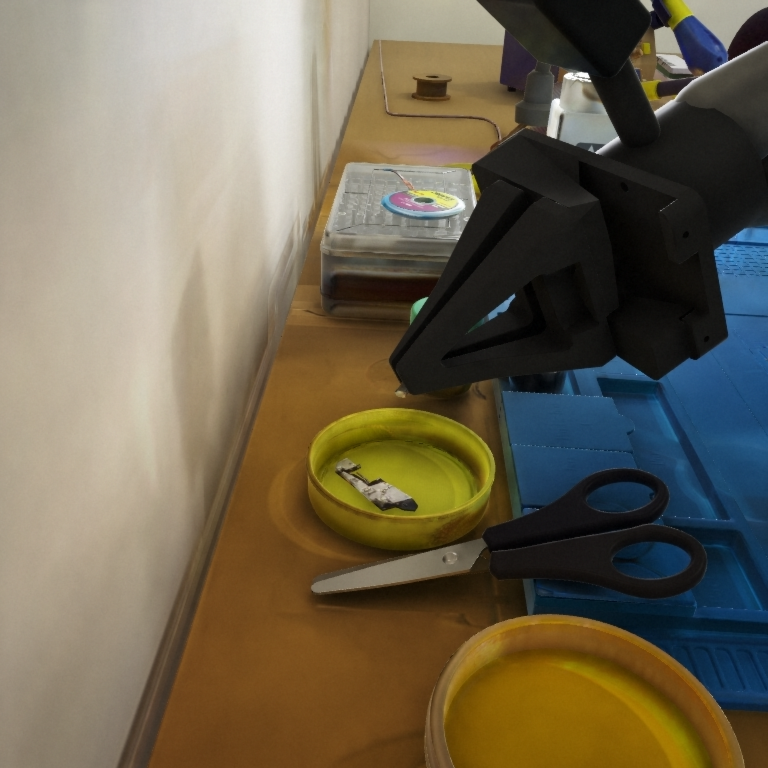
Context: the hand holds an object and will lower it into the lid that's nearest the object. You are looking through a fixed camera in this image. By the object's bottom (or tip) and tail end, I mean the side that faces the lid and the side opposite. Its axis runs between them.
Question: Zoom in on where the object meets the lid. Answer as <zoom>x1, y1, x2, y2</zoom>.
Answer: <zoom>210, 230, 570, 590</zoom>
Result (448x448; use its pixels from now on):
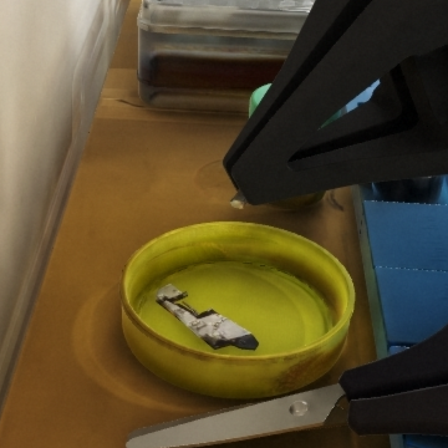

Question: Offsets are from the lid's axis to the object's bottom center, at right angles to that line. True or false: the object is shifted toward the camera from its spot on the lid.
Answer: True

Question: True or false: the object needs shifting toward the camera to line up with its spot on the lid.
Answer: False

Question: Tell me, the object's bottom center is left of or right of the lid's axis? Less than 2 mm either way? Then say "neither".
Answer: neither

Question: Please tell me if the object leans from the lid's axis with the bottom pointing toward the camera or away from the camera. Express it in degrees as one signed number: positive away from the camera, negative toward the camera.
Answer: -1
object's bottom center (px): (240,203)
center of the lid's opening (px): (237,283)
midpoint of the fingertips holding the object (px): (235,185)
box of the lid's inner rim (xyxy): [125, 224, 346, 355]
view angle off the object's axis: 60°
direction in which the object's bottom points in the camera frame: [-0.05, 0.87, 0.49]
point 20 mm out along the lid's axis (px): (240,229)

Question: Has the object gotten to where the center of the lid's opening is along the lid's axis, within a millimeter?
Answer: no
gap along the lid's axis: 30 mm
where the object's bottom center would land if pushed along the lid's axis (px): (235,285)
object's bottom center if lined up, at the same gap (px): (242,200)
